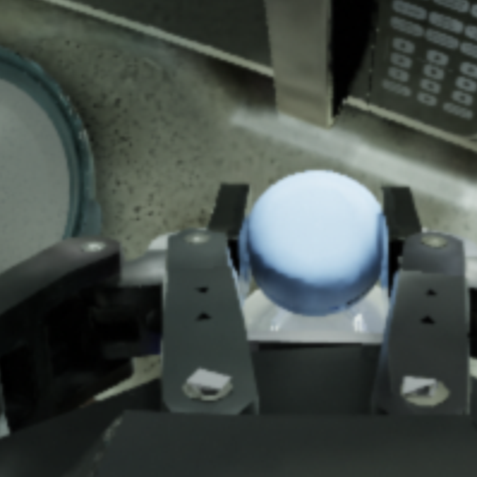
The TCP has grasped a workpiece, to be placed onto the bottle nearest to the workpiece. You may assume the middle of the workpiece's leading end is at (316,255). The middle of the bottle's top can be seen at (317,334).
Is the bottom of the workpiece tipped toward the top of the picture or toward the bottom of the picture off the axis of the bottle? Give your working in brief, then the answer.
Bottom at (316,255)
10 mm back along its center line: (316,235)
If it were straight, that would be at (316,242)
The difference has a component of 6.2 px toward the top of the picture
At about 4.15 px/mm, that's 6.2 / 4.15 = 1.5 mm
Its back end leans asin(1.5 / 10) = 9° that way, so its bottom points toward the bottom of the picture
=> down
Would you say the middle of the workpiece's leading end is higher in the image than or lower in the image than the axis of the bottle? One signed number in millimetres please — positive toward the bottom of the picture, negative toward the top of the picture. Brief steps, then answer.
Bottom at (316,255), bottle at (317,334)
Gap along the axis ≈ 34.3 mm
Pushed straight on, it lands at (317,291)
Its miss has a component of 42.7 px toward the top of the picture
Scale that way ≈ 3.46 px/mm
Offset = 42.7 / 3.46 = 12.3 mm
=> -12.3
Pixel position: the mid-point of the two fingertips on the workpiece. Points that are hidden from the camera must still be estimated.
(316,221)
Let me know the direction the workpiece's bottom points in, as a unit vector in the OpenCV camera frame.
[-0.01, 0.51, 0.86]
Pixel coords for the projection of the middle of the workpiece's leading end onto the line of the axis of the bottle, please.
(316,305)
